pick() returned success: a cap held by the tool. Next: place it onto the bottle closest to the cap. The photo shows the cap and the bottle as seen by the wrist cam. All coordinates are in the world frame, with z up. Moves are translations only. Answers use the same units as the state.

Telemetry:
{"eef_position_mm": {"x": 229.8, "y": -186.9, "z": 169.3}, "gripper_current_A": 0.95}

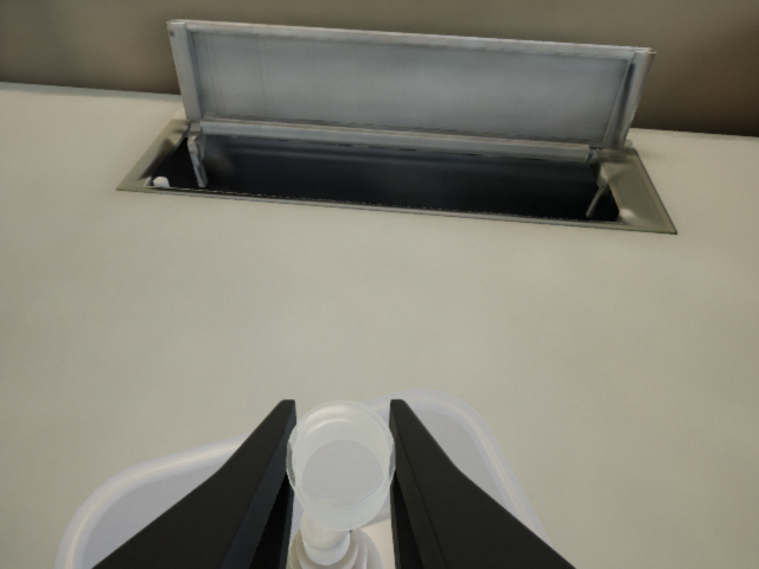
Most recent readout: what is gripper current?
0.95 A
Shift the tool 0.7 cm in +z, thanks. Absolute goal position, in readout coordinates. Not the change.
{"x": 229.8, "y": -186.9, "z": 176.3}
